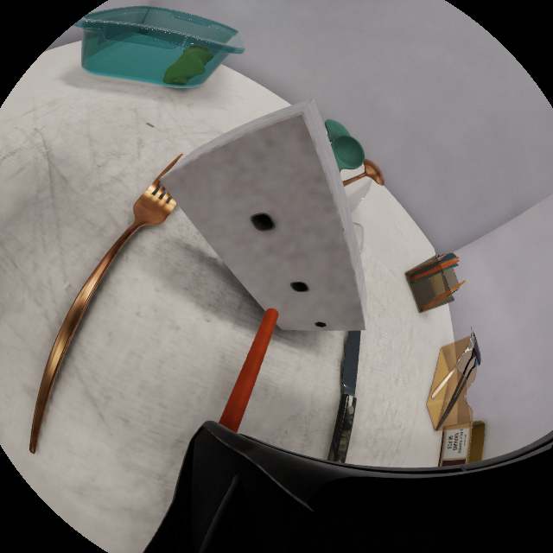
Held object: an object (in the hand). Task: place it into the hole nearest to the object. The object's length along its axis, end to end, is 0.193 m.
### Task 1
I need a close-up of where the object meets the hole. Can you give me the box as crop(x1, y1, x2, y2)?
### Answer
crop(190, 220, 360, 390)
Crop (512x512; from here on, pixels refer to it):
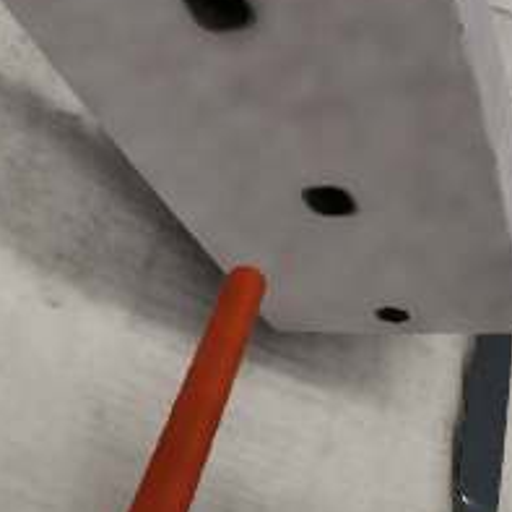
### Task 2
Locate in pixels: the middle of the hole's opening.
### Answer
[329, 201]
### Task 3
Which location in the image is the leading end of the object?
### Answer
[250, 273]
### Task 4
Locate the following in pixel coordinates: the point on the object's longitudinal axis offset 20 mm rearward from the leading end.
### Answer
[199, 406]
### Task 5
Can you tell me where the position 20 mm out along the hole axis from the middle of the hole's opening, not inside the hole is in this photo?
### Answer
[305, 311]
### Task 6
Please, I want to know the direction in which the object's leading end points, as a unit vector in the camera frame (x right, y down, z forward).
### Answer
[0.30, -0.73, 0.62]
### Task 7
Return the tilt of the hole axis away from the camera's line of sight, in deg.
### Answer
56
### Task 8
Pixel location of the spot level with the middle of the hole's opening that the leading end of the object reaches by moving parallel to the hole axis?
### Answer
[283, 153]
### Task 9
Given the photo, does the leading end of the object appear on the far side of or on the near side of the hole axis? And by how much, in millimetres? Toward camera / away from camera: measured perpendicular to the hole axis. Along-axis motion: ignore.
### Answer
9.7 mm to the near side
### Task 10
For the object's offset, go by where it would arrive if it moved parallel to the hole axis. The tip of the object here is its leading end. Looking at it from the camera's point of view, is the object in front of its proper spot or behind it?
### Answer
front
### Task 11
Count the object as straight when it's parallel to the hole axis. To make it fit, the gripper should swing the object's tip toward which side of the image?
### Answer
Left
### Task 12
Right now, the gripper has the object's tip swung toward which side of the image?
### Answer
Right
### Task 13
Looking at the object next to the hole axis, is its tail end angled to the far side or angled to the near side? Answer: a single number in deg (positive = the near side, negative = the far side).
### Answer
4
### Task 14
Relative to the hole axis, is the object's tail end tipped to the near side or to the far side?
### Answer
near side
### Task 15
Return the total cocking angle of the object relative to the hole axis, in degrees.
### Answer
6
